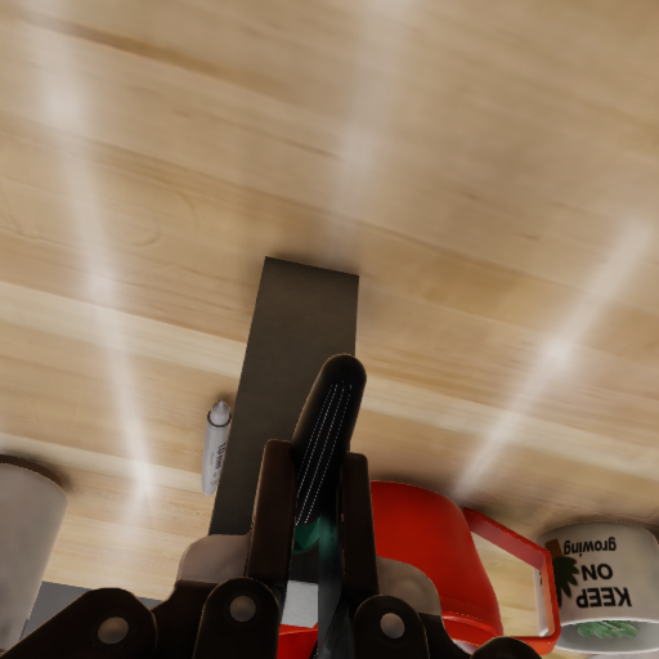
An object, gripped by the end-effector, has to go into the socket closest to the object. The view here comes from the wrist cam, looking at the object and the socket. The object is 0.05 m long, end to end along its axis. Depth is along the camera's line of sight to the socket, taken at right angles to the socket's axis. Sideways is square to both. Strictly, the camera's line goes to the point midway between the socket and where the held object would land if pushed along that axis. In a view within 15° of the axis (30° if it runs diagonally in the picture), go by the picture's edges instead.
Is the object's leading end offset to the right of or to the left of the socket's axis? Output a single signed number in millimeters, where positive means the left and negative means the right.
0.5
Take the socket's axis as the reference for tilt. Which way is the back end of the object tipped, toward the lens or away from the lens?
Away from the lens
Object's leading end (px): [299, 503]
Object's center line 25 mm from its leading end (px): [320, 442]
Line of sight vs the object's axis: 32°
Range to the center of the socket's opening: 15.7 cm
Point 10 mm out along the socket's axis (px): [301, 504]
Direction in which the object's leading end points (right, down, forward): [-0.21, 0.72, 0.67]
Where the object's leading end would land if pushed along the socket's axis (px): [292, 519]
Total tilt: 8°
